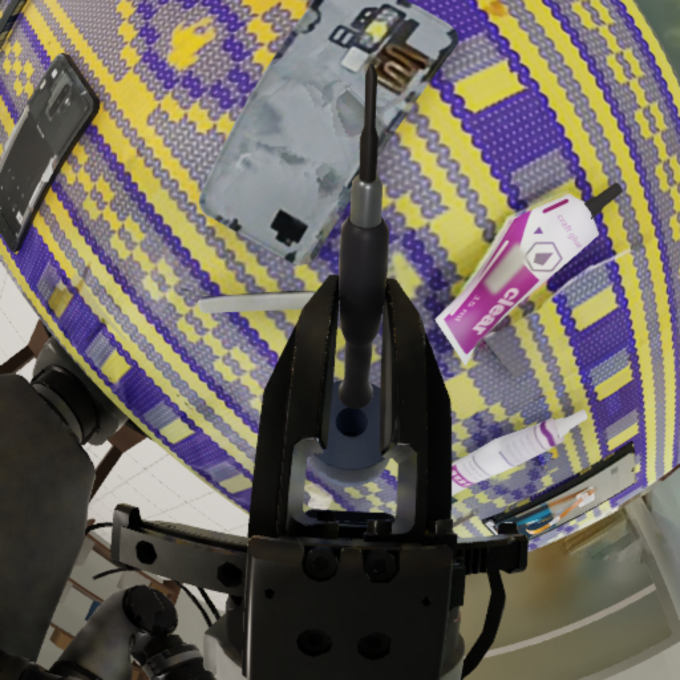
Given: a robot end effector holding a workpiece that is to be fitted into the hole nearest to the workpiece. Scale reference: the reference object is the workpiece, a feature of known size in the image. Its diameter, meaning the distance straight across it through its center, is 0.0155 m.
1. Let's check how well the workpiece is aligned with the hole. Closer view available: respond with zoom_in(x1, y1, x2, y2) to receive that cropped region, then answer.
zoom_in(270, 310, 430, 470)
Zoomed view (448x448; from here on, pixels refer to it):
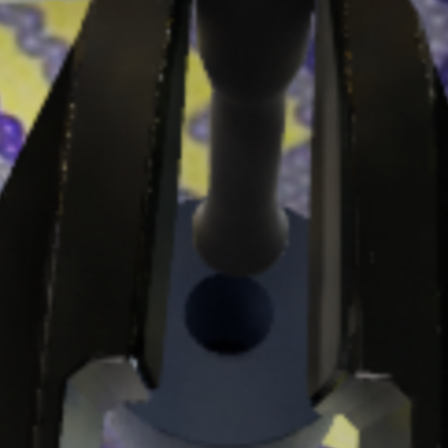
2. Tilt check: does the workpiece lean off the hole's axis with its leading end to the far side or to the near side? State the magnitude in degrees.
0 degrees
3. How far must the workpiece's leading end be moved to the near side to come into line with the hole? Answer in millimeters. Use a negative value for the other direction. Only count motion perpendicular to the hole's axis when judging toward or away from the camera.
4.5
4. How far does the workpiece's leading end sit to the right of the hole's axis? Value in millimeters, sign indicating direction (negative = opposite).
0.7
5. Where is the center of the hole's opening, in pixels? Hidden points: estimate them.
[228, 313]
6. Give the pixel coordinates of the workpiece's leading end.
[239, 236]
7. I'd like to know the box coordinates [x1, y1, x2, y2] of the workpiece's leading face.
[192, 196, 287, 279]
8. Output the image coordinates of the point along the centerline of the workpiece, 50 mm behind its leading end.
[252, 40]
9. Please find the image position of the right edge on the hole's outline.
[274, 316]
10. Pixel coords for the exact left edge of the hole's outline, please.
[183, 308]
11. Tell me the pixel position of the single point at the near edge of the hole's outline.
[224, 354]
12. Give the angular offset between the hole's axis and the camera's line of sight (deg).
24 degrees
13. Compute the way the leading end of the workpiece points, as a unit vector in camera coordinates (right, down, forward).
[0.01, 0.61, 0.79]
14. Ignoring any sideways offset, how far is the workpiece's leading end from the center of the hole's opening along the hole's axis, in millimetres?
21.2 mm
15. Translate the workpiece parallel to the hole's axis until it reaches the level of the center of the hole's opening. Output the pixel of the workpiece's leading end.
[234, 291]
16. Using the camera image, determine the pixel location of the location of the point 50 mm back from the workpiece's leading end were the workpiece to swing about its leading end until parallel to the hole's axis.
[257, 39]
